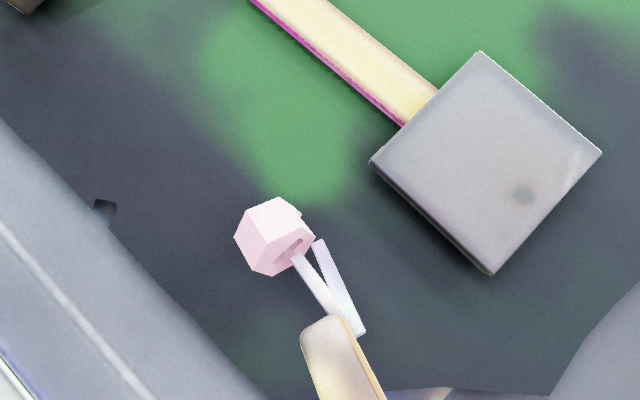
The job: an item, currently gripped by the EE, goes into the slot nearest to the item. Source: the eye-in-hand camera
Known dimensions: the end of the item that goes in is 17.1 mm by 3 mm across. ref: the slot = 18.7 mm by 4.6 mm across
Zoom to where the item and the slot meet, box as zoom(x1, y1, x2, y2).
zoom(210, 190, 420, 400)
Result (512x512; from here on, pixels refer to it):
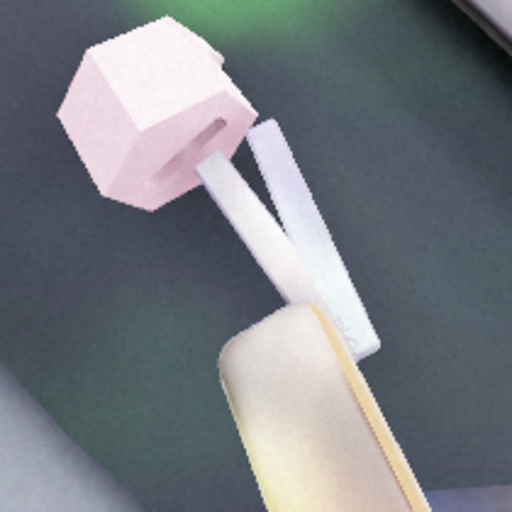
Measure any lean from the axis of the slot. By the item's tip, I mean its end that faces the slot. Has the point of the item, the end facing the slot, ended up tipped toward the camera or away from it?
Away from it
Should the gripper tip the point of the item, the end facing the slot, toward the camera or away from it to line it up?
Toward the camera
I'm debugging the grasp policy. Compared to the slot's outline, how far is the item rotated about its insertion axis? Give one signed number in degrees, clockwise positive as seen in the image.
11°
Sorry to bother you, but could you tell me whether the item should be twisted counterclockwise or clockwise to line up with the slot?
Counterclockwise
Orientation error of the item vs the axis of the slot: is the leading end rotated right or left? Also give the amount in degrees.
Right, 9°
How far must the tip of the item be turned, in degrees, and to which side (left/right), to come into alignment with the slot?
9 degrees, left
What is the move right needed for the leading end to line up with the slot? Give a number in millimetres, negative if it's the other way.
-8.4
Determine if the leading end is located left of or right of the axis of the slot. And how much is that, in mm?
Right, 8.4 mm
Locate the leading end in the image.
(233, 141)
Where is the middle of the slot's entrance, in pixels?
(185, 154)
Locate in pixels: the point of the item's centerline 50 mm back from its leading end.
(374, 427)
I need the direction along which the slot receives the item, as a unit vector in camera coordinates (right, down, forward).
[-0.57, -0.62, 0.54]
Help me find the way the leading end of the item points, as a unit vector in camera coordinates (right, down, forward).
[-0.40, -0.61, 0.68]
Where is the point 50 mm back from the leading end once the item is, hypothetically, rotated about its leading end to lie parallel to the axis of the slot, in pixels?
(425, 398)
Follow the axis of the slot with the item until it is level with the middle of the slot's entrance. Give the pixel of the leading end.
(224, 128)
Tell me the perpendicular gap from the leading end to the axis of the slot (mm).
8.4 mm
